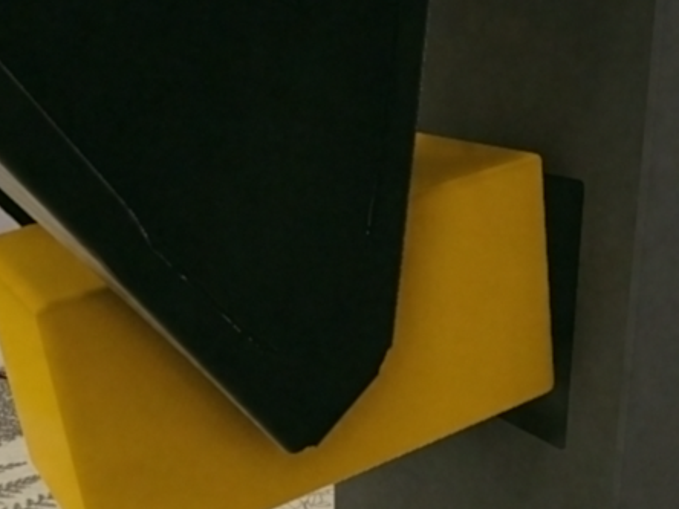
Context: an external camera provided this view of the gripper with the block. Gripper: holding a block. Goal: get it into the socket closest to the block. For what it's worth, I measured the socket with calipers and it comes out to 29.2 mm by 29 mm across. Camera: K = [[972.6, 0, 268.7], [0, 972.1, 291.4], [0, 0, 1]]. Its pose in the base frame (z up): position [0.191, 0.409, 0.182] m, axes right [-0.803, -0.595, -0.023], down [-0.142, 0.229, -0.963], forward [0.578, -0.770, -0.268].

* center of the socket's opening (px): (482, 288)
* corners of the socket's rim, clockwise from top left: (410, 147), (585, 180), (565, 452), (405, 368)
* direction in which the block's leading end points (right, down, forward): [0.88, -0.29, 0.39]
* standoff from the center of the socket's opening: 0.0038 m
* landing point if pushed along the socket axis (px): (498, 245)
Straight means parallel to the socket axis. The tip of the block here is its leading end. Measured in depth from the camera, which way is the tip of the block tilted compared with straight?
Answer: Toward the camera
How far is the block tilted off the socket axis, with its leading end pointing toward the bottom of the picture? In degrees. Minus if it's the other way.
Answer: -8.1
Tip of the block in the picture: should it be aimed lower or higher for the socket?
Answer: lower
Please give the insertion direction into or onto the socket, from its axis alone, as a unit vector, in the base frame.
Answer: [-0.43, -0.90, 0.00]
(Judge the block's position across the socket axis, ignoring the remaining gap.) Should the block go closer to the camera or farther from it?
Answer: Farther
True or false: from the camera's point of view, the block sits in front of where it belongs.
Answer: True
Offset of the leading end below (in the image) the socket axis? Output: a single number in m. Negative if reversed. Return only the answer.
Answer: -0.0045
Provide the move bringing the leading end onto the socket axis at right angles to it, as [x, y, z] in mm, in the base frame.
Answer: [2.2, -1.1, -5.5]
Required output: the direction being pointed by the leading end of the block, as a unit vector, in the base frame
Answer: [-0.44, -0.89, 0.15]
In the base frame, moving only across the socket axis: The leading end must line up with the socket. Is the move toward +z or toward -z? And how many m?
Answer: -z, 0.0055 m
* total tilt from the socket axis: 8.9°
